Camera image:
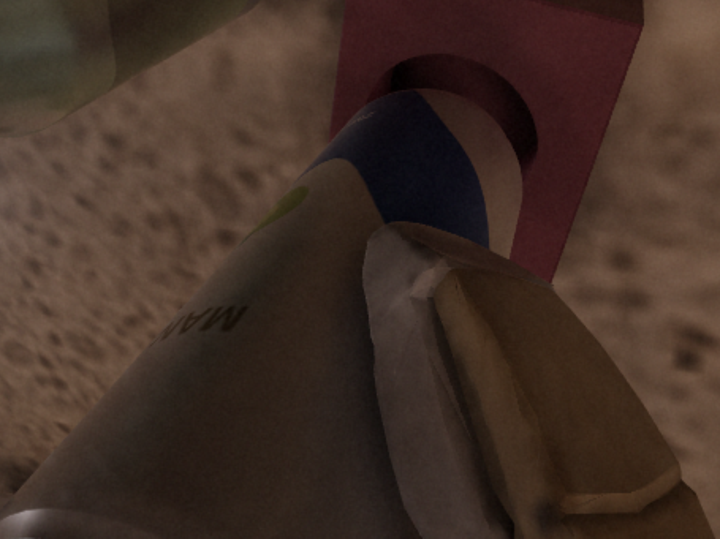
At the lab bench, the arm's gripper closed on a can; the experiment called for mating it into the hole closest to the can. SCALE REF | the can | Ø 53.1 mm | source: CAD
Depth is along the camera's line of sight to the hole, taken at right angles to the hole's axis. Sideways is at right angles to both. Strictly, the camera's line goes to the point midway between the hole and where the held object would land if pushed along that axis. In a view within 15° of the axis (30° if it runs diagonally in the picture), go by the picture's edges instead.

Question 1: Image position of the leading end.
(433, 163)
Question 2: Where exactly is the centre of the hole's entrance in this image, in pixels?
(446, 137)
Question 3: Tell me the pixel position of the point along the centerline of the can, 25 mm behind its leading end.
(410, 208)
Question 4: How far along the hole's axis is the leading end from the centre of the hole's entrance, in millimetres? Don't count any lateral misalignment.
21.3 mm
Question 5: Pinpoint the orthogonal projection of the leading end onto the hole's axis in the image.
(428, 170)
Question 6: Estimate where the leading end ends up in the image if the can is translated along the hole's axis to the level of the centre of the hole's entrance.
(451, 130)
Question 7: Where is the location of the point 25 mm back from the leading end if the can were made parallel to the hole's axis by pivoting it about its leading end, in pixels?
(407, 212)
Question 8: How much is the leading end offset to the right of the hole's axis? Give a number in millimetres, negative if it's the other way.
0.4
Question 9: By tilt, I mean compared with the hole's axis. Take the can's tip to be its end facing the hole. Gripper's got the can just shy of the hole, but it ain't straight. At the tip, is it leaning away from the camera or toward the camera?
Away
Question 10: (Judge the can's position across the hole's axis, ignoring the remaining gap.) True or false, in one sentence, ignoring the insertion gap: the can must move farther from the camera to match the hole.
True, it must move farther from the camera.
